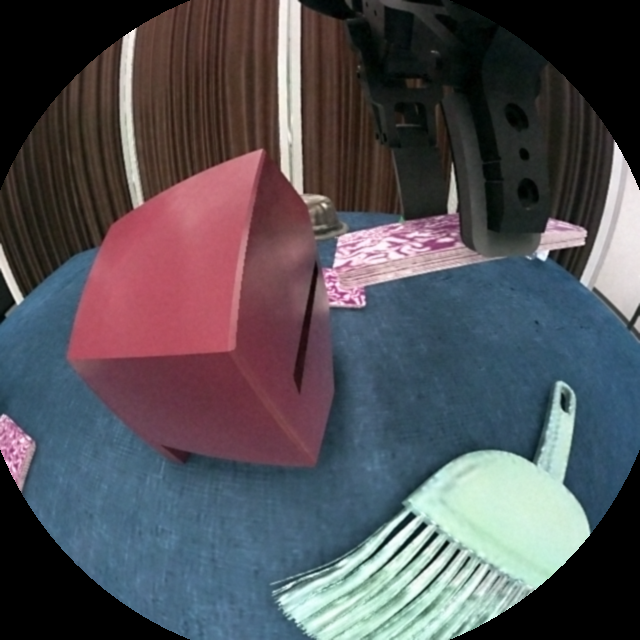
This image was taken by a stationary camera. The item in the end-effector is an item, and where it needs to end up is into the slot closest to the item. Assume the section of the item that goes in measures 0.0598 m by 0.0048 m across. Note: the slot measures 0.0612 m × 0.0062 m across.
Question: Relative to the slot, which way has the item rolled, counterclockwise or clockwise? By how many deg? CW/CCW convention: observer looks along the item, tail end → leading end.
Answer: Clockwise, 10°
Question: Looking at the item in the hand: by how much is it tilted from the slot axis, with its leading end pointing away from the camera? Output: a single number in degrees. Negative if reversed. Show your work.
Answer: Leading end at (337, 254)
30 mm back along its center line: (418, 236)
If it were straight, that would be at (420, 244)
The difference has a component of 0.6 px closer to the camera
At about 0.79 px/mm, that's 0.6 / 0.79 = 0.8 mm
Its tail end leans asin(0.8 / 30) = 2° that way, so its leading end points farther from the camera
Answer: 2
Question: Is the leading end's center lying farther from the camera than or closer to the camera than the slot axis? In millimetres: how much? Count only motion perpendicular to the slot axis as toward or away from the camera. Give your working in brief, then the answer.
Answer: Leading end at (337, 254), slot at (309, 306)
Gap along the axis ≈ 10.1 mm
Pushed straight in, it lands at (309, 258)
Its miss has a component of 6.9 px farther from the camera
Scale that way ≈ 0.6 px/mm
Offset = 6.9 / 0.6 = 11.5 mm
Answer: Farther, 11.5 mm
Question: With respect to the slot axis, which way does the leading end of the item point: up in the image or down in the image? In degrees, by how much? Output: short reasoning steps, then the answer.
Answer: Leading end at (337, 254)
30 mm back along its center line: (418, 236)
If it were straight, that would be at (420, 244)
The difference has a component of 7.7 px up in the image
At about 2.79 px/mm, that's 7.7 / 2.79 = 2.8 mm
Its tail end leans asin(2.8 / 30) = 5° that way, so its leading end points down in the image
Answer: Down, 5°
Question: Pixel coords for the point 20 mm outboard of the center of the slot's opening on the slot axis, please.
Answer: (373, 298)
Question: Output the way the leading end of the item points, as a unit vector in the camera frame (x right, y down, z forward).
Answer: [-0.95, 0.20, 0.22]
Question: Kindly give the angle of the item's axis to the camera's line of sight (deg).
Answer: 85°
